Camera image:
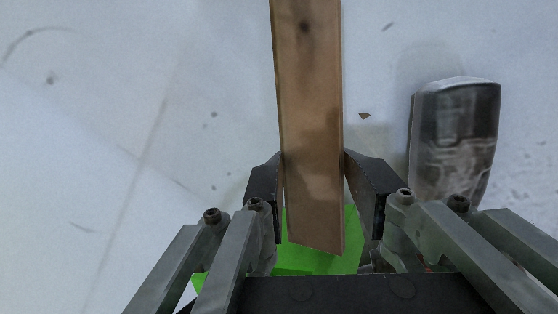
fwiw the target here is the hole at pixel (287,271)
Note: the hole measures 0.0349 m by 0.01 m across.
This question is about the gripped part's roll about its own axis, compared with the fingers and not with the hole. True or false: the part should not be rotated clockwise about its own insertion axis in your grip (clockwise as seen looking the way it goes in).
True
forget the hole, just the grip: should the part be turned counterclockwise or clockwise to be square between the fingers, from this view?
counterclockwise
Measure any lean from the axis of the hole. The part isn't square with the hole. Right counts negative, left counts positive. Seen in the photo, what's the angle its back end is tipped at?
-13°
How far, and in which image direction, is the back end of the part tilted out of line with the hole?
13° to the right
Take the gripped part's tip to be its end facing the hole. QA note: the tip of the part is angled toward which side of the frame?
Left
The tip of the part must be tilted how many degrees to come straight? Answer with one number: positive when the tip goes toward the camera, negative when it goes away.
+3°
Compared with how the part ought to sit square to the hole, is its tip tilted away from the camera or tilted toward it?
Away from the camera
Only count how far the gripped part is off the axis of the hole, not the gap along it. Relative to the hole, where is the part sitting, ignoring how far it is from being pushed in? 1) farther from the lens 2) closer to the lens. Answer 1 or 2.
2
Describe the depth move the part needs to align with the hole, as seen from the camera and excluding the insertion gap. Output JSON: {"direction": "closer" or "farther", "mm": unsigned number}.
{"direction": "farther", "mm": 3.6}
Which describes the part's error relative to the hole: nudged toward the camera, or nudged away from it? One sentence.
It's nudged toward the camera.
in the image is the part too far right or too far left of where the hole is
too far right
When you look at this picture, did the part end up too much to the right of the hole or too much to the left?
right
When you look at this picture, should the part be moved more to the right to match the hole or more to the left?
left
